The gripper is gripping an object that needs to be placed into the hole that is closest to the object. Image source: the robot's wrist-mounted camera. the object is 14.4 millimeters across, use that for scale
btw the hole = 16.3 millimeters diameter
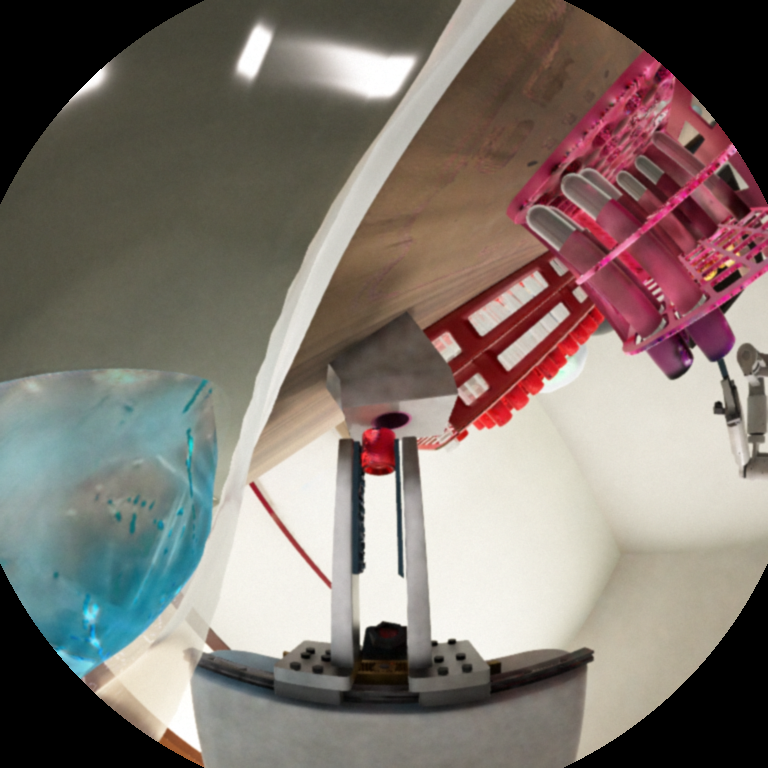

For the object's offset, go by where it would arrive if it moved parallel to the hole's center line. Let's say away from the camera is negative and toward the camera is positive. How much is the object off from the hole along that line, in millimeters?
+3.0 mm
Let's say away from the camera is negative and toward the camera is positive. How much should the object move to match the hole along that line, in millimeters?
-3.0 mm
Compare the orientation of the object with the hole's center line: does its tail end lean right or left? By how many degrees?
6 degrees left
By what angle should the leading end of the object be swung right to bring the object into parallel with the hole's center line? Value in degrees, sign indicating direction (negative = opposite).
-6
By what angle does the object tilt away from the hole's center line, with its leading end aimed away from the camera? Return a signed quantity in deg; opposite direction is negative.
5
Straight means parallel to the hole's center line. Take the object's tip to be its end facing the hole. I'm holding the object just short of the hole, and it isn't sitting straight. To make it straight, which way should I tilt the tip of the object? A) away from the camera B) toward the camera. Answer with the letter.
B
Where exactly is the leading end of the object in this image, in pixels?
(378, 435)
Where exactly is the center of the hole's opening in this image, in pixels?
(391, 421)
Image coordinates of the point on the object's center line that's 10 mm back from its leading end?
(378, 456)
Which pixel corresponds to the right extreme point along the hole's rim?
(409, 418)
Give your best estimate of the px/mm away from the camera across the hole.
1.0
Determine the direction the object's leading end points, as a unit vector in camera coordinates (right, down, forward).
[-0.01, -0.78, 0.63]
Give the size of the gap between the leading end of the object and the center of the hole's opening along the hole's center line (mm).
7.4
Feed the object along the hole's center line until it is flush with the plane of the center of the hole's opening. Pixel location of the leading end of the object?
(376, 420)
